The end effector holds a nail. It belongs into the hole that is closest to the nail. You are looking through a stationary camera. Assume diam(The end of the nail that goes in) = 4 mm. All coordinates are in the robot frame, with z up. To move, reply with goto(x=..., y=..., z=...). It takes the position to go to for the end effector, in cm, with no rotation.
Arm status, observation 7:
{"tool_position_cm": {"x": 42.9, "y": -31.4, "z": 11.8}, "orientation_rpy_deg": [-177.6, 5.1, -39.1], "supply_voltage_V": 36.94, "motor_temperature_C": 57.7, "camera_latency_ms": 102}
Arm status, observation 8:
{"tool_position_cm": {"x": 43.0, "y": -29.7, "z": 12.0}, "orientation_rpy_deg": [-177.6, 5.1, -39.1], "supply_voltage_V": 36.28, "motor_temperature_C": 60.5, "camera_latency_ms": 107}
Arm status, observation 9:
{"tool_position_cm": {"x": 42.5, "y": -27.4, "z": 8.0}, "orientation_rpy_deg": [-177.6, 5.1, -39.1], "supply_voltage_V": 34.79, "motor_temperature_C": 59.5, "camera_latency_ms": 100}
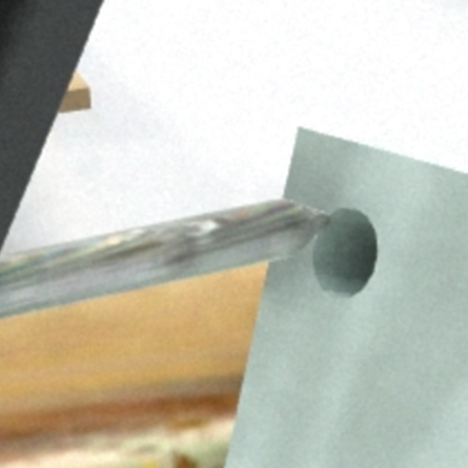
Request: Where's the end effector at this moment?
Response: {"x": 42.5, "y": -27.4, "z": 8.0}
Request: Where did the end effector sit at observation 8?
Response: {"x": 43.0, "y": -29.7, "z": 12.0}
